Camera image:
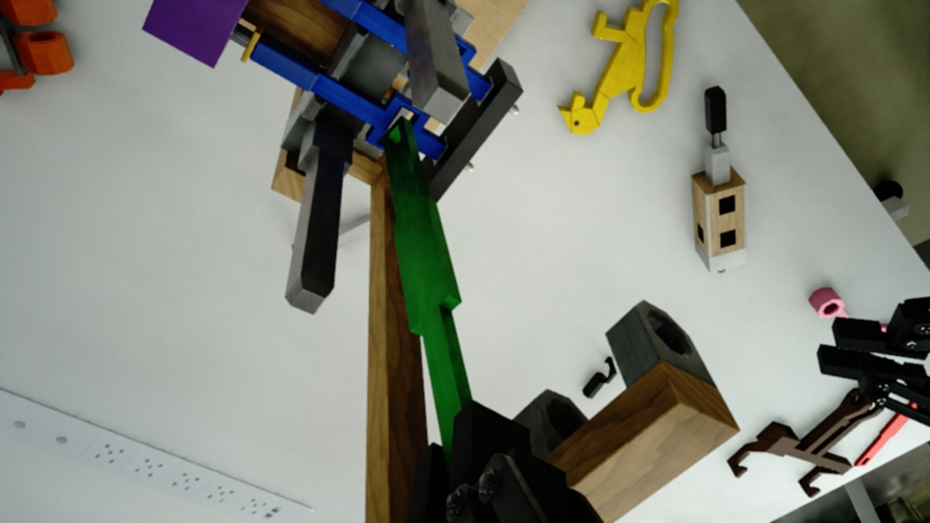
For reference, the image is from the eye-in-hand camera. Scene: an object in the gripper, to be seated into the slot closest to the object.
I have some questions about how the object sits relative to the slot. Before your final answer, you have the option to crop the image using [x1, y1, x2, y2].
[320, 50, 440, 170]
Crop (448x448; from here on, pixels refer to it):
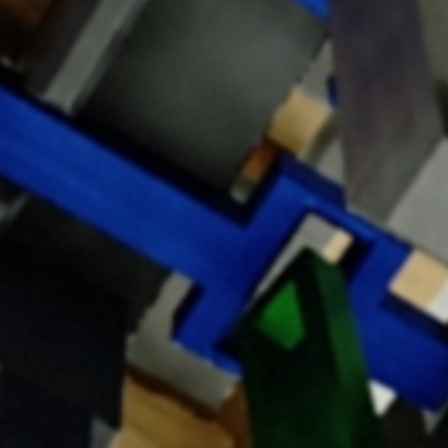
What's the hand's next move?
Tilt the object's tail end 4 degrees left and 3 degrees toward the camera, pivoting on its leading end. Roll it 7 degrees counterclockwise, as seen from its tail end. Shift the object 0.7 mm right and 2.3 mm away from the camera. Then push it straight in.
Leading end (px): (284, 280)
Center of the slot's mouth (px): (292, 297)
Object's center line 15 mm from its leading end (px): (300, 357)
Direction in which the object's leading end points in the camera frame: [-0.18, -0.65, 0.74]
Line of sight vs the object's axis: 30 degrees
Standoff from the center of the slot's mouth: 0.9 mm
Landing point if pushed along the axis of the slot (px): (283, 276)
